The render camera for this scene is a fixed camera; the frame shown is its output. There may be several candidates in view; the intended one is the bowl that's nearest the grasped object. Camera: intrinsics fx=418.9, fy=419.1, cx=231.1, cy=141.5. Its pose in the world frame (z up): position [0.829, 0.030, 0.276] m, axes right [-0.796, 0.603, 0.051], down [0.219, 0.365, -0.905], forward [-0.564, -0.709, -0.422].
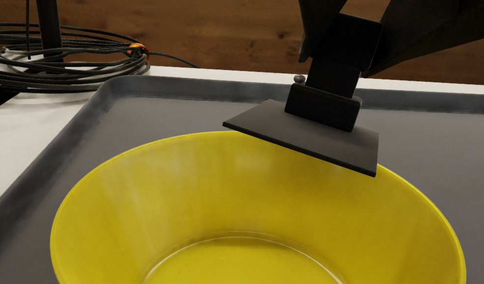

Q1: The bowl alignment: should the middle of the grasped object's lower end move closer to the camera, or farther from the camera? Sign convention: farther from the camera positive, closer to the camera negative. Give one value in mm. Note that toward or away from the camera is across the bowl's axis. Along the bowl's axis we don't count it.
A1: -12.5
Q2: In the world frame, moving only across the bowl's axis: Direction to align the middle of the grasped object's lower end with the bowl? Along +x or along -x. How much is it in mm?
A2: +x, 23.3 mm
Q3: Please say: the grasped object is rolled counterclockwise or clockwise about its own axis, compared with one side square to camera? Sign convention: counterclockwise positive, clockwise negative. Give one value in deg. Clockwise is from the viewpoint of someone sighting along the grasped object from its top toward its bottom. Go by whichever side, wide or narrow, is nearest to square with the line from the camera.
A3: -6
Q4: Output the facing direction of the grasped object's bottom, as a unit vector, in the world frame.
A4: [0.21, -0.02, -0.98]
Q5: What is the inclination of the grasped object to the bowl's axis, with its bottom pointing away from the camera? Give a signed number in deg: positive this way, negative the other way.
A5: -8
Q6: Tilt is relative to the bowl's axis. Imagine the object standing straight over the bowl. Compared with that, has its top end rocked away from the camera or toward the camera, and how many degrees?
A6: Away from the camera, 8 degrees.
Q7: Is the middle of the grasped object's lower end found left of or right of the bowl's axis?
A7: right
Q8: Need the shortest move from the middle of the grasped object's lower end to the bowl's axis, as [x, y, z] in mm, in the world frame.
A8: [23.3, -6.5, 0.0]
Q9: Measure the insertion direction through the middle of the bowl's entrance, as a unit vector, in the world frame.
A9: [0.00, 0.00, -1.00]
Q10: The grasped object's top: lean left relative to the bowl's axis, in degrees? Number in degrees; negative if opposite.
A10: -9
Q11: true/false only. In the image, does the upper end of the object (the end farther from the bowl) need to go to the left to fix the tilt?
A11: true
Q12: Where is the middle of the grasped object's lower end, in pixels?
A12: (310, 132)
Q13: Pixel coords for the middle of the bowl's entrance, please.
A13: (255, 206)
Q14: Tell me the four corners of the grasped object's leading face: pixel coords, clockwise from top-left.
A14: (221, 126), (268, 102), (378, 136), (374, 178)
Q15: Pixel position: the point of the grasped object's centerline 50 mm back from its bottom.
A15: (345, 19)
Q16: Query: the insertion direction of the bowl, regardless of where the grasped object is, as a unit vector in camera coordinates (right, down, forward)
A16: [-0.05, 0.91, 0.42]
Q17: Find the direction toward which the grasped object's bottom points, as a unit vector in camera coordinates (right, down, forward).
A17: [-0.23, 0.92, 0.31]
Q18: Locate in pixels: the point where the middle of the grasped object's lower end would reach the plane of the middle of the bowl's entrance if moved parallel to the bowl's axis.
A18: (300, 198)
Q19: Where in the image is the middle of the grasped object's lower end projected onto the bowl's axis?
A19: (261, 137)
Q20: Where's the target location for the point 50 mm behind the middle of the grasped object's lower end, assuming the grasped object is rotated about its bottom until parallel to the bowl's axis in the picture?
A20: (326, 17)
